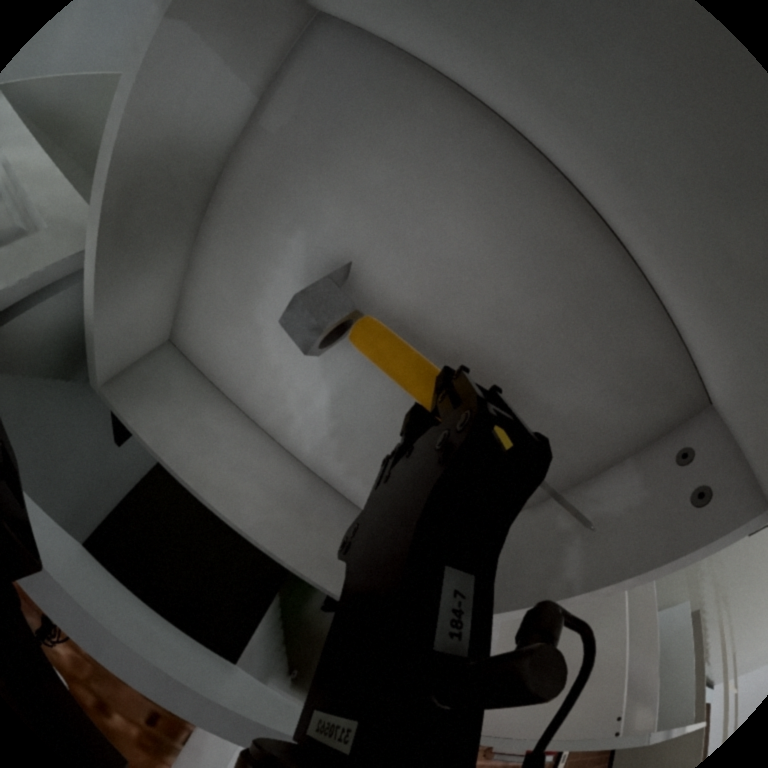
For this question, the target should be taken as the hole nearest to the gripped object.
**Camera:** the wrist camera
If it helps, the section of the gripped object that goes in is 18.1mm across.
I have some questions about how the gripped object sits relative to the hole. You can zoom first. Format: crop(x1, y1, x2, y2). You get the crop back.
crop(290, 240, 500, 450)
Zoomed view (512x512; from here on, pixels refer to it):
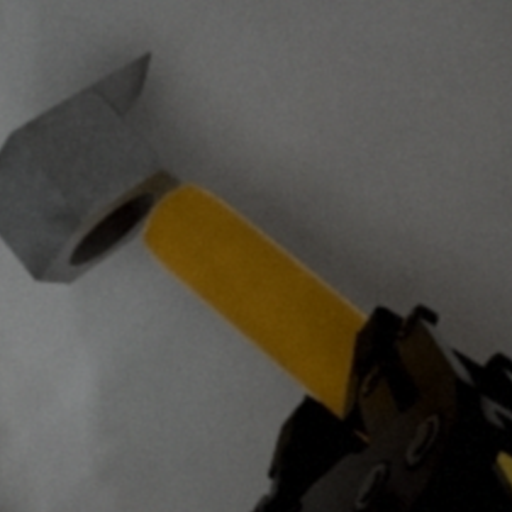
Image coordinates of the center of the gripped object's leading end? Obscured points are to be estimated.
[162, 208]
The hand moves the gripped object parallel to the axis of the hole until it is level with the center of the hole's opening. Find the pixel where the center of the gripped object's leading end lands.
[151, 196]
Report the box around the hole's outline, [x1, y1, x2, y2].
[69, 192, 154, 265]
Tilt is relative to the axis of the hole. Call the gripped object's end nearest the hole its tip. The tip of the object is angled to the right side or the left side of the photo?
It is angled to the left side.
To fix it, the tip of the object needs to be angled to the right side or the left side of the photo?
It needs to be angled to the right side.
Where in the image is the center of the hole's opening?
[112, 229]
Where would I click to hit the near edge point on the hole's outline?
[101, 219]
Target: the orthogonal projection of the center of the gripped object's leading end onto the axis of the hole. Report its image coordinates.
[122, 242]
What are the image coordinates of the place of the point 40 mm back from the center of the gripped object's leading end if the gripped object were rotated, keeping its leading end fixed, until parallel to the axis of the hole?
[288, 357]
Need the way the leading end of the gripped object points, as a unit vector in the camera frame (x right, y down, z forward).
[-0.76, -0.64, 0.11]
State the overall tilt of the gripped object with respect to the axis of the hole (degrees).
10.1 degrees
